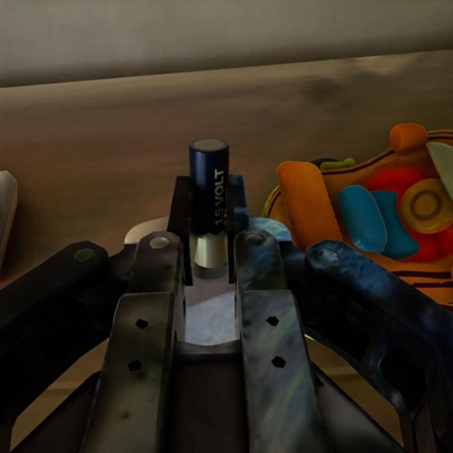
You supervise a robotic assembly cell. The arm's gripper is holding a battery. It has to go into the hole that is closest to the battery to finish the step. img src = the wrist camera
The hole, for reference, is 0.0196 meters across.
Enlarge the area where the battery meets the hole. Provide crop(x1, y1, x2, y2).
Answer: crop(90, 150, 260, 320)
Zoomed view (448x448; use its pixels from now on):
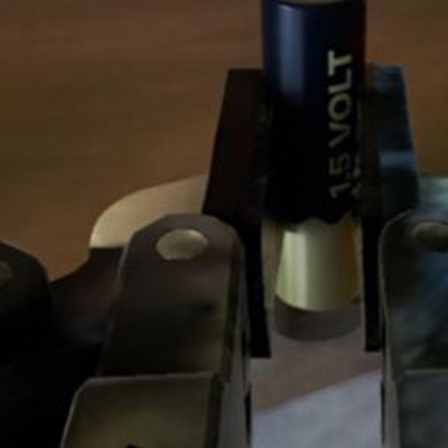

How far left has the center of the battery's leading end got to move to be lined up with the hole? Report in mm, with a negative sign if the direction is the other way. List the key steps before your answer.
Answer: Leading end at [318, 289], hole at [321, 296]
Gap along the axis ≈ 2.2 mm
Pushed straight in, it lands at [321, 299]
Its miss has a component of 1.4 px left
Scale that way ≈ 6.25 px/mm
Offset = 1.4 / 6.25 = 0.2 mm
So: -0.2

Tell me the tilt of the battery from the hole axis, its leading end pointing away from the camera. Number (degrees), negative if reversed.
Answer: -3

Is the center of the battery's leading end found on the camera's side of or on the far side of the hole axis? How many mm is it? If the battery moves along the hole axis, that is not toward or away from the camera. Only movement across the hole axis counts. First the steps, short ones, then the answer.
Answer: Leading end at [318, 289], hole at [321, 296]
Gap along the axis ≈ 2.2 mm
Pushed straight in, it lands at [321, 299]
Its miss has a component of 2.6 px towards the camera
Scale that way ≈ 4.22 px/mm
Offset = 2.6 / 4.22 = 0.6 mm
So: 0.6 mm to the camera's side

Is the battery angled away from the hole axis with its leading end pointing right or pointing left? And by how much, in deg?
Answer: 10° left

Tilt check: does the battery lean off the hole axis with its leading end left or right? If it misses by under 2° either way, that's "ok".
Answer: left

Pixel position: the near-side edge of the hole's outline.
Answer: [332, 338]

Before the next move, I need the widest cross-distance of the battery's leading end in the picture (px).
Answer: 88

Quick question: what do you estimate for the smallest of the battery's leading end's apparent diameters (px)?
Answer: 54

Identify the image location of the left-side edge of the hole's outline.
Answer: [262, 312]

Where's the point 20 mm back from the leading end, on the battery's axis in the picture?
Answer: [316, 183]

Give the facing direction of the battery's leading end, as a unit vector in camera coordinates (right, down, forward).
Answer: [-0.01, 0.84, 0.55]

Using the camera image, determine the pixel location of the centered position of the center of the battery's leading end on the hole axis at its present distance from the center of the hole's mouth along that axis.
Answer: [319, 286]

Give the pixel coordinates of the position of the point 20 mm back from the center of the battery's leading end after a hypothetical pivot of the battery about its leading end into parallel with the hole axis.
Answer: [293, 190]
